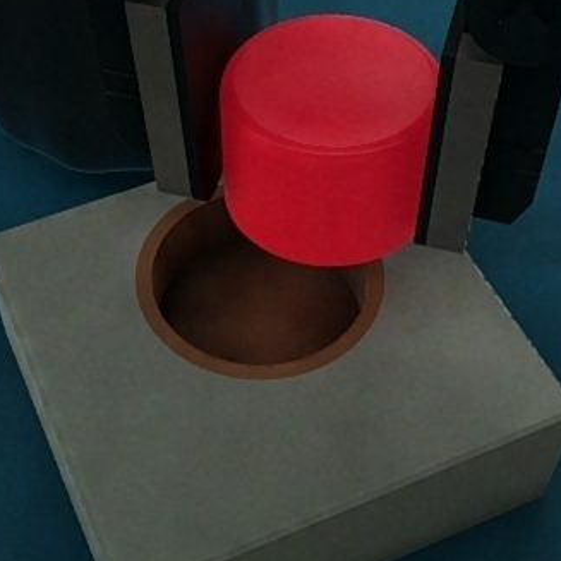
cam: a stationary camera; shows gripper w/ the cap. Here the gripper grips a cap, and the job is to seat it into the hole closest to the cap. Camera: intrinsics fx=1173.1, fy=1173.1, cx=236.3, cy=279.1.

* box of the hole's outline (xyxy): [151, 191, 368, 365]
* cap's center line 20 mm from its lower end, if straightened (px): (336, 87)
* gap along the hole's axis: 13.0 mm
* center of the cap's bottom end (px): (328, 187)
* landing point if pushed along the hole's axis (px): (323, 243)
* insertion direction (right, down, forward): [0.01, 0.60, 0.80]
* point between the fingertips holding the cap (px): (326, 144)
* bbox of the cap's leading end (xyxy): [224, 118, 432, 265]
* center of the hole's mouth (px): (259, 273)

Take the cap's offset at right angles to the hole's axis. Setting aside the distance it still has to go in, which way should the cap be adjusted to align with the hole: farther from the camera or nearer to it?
Nearer

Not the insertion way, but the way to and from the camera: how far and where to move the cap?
6.4 mm closer to the camera

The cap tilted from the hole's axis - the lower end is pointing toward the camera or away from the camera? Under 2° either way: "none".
toward

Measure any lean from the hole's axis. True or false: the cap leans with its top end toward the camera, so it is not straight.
False
